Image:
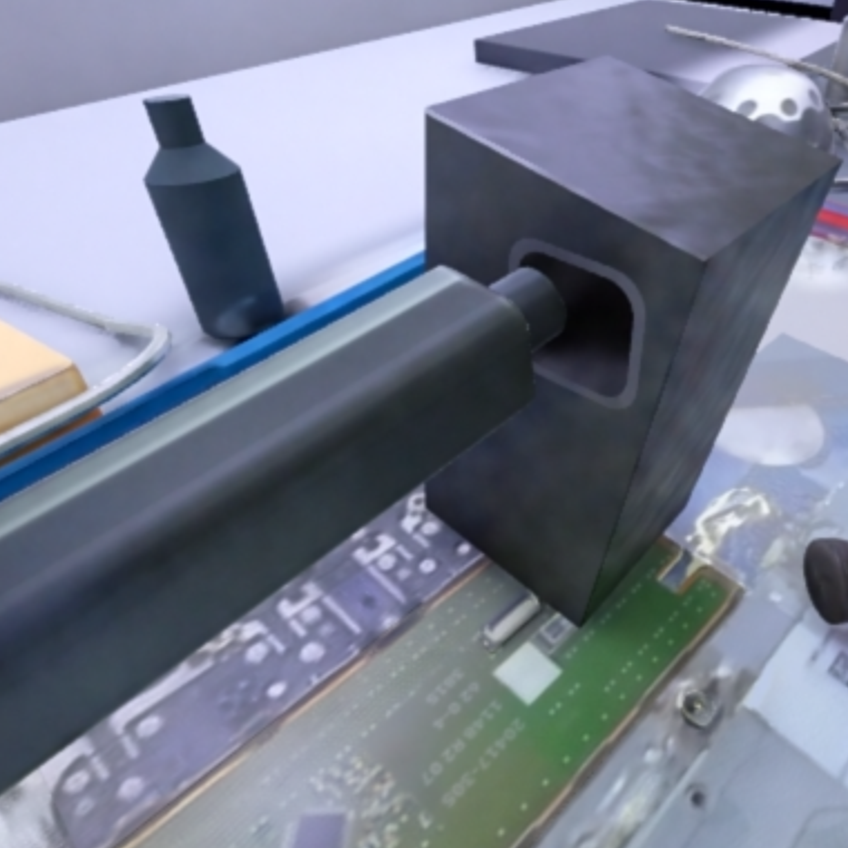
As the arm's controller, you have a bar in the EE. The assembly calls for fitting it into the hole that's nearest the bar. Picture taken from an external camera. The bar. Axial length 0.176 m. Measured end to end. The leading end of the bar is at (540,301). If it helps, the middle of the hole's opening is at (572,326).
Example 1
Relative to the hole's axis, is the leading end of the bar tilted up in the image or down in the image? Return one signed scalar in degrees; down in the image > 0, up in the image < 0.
0
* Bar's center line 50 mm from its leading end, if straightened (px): (162,533)
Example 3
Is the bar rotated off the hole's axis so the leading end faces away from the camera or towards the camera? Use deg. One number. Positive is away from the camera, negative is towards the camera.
-8
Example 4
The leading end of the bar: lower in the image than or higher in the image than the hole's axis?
Higher
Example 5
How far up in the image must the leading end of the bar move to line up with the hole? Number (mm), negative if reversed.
-5
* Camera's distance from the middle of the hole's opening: 9.3 cm
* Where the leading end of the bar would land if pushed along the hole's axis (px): (553,293)
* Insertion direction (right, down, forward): [0.59, -0.51, 0.63]
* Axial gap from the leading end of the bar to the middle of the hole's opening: 3 mm
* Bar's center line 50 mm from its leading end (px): (161,542)
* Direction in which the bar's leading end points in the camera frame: [0.66, -0.54, 0.52]
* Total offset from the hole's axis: 5 mm
